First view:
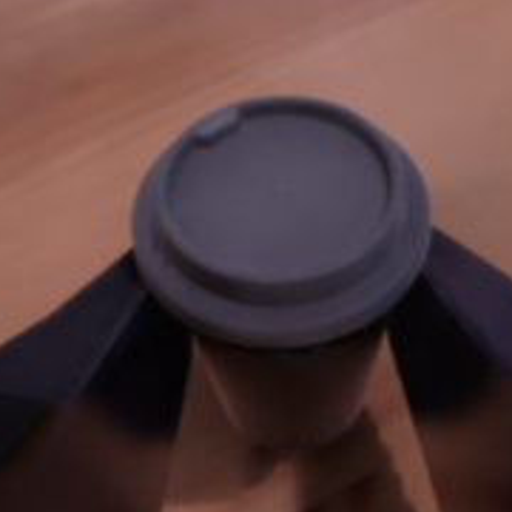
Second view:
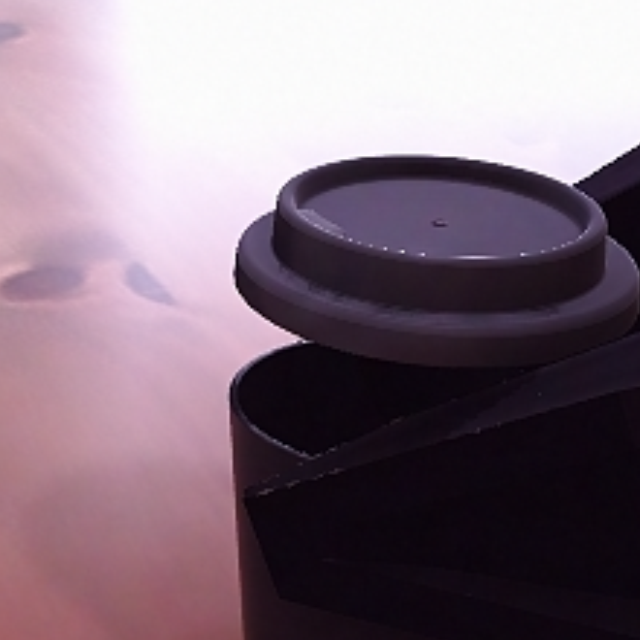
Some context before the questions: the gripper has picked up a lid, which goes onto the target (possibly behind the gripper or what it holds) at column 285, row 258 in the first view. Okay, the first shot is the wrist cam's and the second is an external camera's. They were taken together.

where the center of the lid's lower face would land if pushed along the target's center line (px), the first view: (285, 276)
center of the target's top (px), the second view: (393, 398)
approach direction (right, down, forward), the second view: [-0.01, 0.95, 0.32]
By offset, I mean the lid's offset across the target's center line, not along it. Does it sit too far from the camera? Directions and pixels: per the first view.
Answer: No.
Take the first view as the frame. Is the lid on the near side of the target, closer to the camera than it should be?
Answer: Yes
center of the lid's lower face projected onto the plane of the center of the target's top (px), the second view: (426, 402)
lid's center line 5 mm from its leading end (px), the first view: (279, 196)
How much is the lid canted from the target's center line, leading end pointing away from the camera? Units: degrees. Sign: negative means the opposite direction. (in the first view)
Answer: 1
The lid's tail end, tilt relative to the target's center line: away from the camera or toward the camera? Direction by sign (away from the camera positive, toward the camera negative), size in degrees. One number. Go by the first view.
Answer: -1
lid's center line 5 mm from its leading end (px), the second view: (437, 235)
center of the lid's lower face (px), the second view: (433, 286)
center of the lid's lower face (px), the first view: (281, 222)
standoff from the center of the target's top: 0.0116 m
